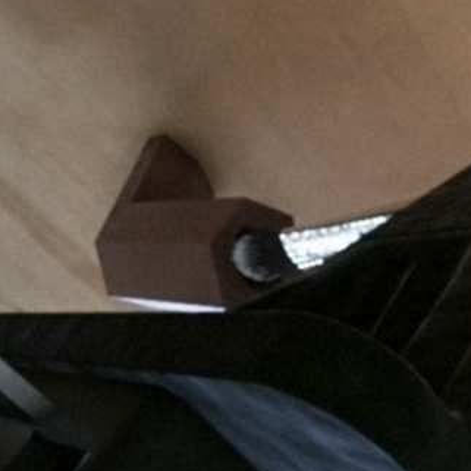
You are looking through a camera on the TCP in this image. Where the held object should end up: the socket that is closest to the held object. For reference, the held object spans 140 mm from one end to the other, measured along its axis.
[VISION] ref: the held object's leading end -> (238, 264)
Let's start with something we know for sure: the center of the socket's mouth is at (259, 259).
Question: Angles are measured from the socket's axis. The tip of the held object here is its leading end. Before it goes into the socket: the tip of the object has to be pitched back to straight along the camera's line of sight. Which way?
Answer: Away from the lens
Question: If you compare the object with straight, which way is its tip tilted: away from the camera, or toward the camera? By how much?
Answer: Toward the camera, 5 degrees
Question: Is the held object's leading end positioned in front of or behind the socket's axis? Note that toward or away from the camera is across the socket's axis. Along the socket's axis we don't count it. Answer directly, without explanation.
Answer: in front
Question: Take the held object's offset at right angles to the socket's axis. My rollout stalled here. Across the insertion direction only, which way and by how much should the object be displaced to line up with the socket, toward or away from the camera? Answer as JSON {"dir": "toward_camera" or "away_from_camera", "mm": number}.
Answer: {"dir": "away_from_camera", "mm": 8.7}
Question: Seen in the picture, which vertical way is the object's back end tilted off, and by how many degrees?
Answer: Up, 12°
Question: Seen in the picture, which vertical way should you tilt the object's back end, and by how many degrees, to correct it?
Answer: Down, 12°
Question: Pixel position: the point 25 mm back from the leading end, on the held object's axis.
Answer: (335, 238)
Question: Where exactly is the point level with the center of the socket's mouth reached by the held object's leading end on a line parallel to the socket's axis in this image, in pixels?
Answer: (226, 263)
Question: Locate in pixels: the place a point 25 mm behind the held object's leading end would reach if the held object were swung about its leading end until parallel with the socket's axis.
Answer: (328, 268)
